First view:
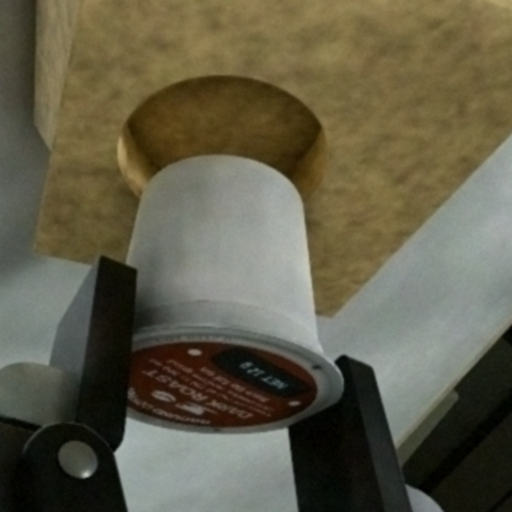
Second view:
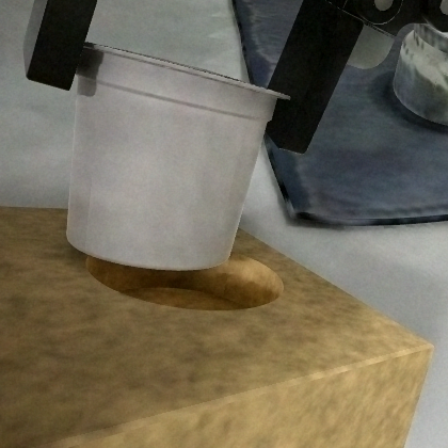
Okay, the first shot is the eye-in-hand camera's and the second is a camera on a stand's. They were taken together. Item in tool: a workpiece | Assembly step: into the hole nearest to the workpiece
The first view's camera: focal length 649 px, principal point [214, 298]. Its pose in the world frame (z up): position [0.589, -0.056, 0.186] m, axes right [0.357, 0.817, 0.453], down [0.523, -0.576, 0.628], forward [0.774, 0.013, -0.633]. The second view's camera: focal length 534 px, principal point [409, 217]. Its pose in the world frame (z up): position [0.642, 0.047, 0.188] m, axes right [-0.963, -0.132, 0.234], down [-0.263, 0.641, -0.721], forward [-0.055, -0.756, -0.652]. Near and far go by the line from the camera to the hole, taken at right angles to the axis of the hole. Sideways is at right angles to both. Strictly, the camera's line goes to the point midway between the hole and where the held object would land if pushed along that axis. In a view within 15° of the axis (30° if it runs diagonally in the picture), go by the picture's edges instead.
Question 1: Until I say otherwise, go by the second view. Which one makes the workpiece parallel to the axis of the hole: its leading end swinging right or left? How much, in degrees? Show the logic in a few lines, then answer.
Leading end at [152, 247]
30 mm back along its center line: [174, 129]
If it were straight, that would be at [175, 130]
The difference has a component of 1.8 px left
At about 4.55 px/mm, that's 1.8 / 4.55 = 0.4 mm
Its back end leans asin(0.4 / 30) = 1° that way, so its leading end points right
Answer: Left, 1°
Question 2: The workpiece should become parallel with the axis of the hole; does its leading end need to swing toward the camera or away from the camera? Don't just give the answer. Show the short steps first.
If it were straight, the workpiece would be seen about 71° from end-on
It's seen about 74° from end-on
Its back end leans 74 - 71 = 3° away from the camera, so its leading end points toward the camera
Answer: Away
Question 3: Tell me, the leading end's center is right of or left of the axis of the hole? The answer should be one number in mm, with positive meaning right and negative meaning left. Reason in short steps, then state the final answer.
Leading end at [152, 247], hole at [191, 270]
Gap along the axis ≈ 1.6 mm
Pushed straight in, it lands at [151, 253]
Its miss has a component of 43.1 px left
Scale that way ≈ 4.39 px/mm
Offset = 43.1 / 4.39 = 9.8 mm
Answer: -9.8
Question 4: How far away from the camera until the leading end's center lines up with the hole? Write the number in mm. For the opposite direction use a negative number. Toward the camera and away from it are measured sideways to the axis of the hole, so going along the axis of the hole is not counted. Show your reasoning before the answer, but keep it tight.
The second view: leading end at [152, 247], hole at [191, 270]
The first view: leading end at [221, 209], hole at [222, 162]
Let g be the gap along the axis, d the offset away from the second view's camera, and s the offset to the right in the second view
s ≈ -9.8 mm
In the second view it looks 4.4 mm out along the axis: 0.94 g + 0.35 d + 0.01 s = 4.4
In the first view it looks 0.1 mm across the axis (right is positive): -0.75 d - 0.66 s = 0.1
Solving: g = 1.6 mm, d = 8.5 mm
Answer: -8.5
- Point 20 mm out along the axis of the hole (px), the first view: [220, 236]
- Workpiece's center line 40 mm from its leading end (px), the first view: [212, 368]
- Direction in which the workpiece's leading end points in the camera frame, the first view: [0.05, -0.85, 0.52]
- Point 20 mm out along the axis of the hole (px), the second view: [208, 192]
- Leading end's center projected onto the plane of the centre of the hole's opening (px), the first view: [221, 204]
